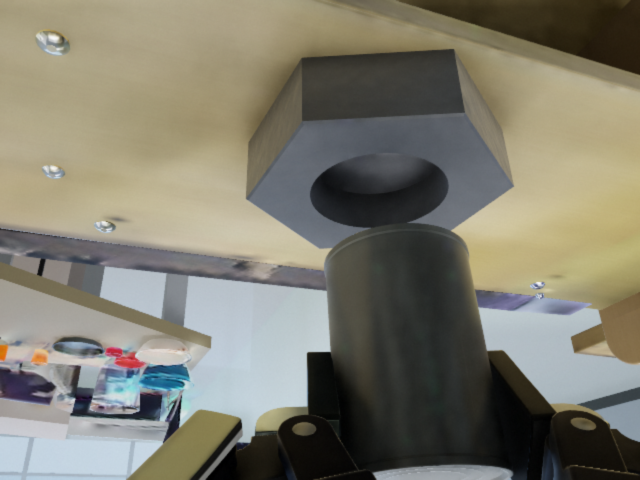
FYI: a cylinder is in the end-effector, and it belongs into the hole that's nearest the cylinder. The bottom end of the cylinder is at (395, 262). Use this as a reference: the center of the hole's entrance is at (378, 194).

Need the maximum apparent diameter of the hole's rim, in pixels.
139 px
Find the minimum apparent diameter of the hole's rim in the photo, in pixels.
74 px
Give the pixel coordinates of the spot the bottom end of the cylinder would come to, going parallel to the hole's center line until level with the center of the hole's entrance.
(388, 187)
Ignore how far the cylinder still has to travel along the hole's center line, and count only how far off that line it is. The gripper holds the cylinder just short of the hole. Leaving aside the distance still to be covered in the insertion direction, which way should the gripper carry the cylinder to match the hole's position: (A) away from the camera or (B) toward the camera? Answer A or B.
A
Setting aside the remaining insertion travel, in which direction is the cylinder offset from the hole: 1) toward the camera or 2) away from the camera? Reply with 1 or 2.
1
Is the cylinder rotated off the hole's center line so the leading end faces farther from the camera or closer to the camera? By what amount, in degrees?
farther, 3 degrees
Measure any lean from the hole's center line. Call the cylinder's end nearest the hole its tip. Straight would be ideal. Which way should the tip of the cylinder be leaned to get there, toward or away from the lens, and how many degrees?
Toward the lens, 3°
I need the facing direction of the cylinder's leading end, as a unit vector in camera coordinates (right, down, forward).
[-0.04, -0.85, 0.52]
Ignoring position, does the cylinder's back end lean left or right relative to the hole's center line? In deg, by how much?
right, 2 degrees
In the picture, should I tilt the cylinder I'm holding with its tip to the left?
No
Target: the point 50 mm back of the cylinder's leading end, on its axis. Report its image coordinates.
(417, 433)
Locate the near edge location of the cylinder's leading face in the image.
(392, 223)
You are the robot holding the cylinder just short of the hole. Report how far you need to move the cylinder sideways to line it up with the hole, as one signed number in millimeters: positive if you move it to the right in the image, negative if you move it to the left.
-3.4 mm
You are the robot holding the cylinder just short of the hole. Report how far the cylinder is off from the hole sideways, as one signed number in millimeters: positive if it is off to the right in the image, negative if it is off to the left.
+3.4 mm
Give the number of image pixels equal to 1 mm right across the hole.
3.1
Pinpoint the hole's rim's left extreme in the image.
(310, 200)
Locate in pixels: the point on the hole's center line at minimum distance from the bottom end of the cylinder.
(384, 267)
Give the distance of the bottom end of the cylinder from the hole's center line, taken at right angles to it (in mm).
4.7 mm
